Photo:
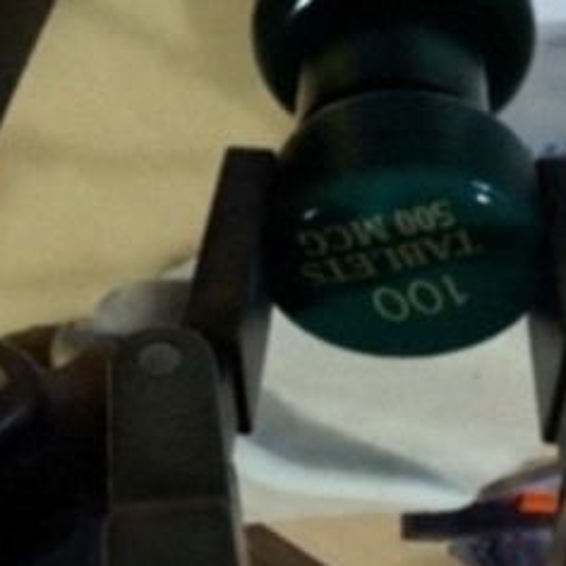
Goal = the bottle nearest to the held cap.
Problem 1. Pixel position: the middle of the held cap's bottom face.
(403, 190)
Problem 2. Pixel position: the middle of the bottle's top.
(392, 152)
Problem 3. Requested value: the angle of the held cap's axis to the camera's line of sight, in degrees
45°
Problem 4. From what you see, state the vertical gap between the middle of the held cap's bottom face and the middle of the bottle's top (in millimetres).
8 mm
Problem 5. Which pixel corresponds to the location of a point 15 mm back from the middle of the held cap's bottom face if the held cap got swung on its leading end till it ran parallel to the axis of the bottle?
(404, 271)
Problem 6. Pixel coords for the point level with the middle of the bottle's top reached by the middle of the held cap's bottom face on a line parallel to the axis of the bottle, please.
(403, 151)
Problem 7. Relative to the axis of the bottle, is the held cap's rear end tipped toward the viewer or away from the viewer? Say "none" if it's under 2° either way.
Toward
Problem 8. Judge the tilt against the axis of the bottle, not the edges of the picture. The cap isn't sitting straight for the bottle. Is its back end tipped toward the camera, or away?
Toward
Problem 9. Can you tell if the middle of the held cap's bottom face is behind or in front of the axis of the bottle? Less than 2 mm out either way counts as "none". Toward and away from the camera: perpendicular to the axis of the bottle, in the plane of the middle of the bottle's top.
none
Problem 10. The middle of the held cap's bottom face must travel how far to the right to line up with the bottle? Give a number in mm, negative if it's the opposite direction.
-2
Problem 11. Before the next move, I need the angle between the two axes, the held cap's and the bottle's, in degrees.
4°
